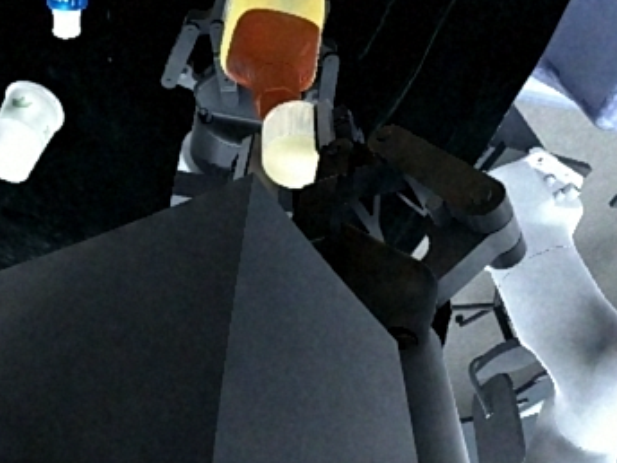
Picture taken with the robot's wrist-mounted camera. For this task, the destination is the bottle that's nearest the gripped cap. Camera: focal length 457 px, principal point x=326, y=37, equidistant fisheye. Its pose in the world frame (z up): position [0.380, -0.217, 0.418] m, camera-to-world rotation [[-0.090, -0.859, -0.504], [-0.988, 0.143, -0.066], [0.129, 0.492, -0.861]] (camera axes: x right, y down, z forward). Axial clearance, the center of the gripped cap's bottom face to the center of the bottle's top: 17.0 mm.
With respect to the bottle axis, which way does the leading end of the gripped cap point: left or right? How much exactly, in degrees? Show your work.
Leading end at x=297, y=128
20 mm back along its center line: x=298, y=155
If it were straight, that would be at x=301, y=158
The difference has a component of 2.6 px left
At about 2.38 px/mm, that's 2.6 / 2.38 = 1.1 mm
Its rear end leans asin(1.1 / 20) = 3° that way, so its leading end points right
Answer: Right, 3°
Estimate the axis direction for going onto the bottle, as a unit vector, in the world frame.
[0.00, 0.00, -1.00]
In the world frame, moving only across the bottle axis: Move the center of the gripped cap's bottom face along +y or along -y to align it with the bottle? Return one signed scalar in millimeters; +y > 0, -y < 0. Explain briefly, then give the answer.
Move right ≈ -7.9 mm, along [-0.07, -1.00, 0.00]
Move farther from the camera ≈ 0.0 mm, along [-1.00, 0.07, 0.00]
y: -7.9 × -1.0 + 0.0 × 0.07 = 7.9 mm
Answer: 7.9
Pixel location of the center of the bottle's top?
x=278, y=106
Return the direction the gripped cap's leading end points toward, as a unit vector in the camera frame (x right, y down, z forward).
[-0.07, -0.40, 0.91]
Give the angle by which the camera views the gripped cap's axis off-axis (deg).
35°
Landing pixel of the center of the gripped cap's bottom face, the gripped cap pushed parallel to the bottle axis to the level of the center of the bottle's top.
x=294, y=105
